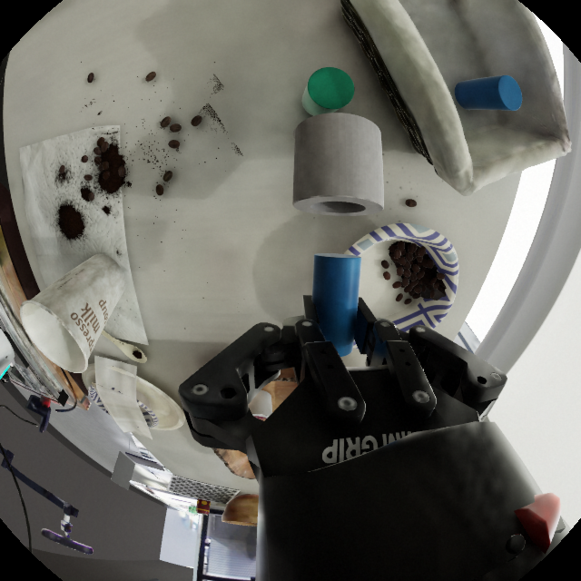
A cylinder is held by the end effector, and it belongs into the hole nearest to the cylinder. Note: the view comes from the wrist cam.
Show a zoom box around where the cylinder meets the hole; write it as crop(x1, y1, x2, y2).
crop(210, 180, 440, 410)
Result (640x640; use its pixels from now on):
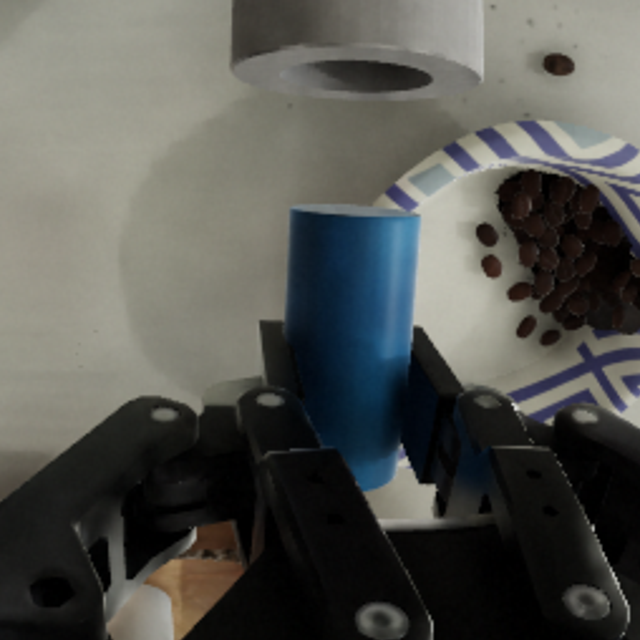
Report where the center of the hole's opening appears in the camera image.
(356, 77)
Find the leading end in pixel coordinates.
(355, 210)
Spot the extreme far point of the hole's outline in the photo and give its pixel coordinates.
(356, 92)
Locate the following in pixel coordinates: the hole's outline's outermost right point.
(432, 81)
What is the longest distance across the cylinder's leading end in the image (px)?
133
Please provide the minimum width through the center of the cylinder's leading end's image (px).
11
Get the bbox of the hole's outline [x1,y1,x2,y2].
[281, 60, 432, 92]
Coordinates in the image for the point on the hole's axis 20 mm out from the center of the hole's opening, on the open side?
(354, 170)
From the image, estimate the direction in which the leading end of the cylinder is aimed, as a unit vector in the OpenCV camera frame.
[0.03, -0.97, -0.23]
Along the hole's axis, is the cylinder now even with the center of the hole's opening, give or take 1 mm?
no
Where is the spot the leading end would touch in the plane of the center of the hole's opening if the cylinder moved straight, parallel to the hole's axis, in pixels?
(358, 81)
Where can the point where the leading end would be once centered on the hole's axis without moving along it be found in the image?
(353, 209)
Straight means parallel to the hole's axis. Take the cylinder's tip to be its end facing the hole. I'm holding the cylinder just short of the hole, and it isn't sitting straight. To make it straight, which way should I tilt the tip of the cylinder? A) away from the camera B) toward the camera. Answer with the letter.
A
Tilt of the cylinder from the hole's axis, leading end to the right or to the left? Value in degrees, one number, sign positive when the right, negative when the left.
1
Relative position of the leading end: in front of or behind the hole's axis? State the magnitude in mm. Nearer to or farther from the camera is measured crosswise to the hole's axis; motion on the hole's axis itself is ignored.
Hard to tell from this view: somewhere between 2.0 mm in front and 10.0 mm behind. I'd look again from closer, or from another side.
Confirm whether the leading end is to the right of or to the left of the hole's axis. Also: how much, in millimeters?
0.4 mm right
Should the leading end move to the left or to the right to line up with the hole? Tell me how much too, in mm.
0.4 mm left
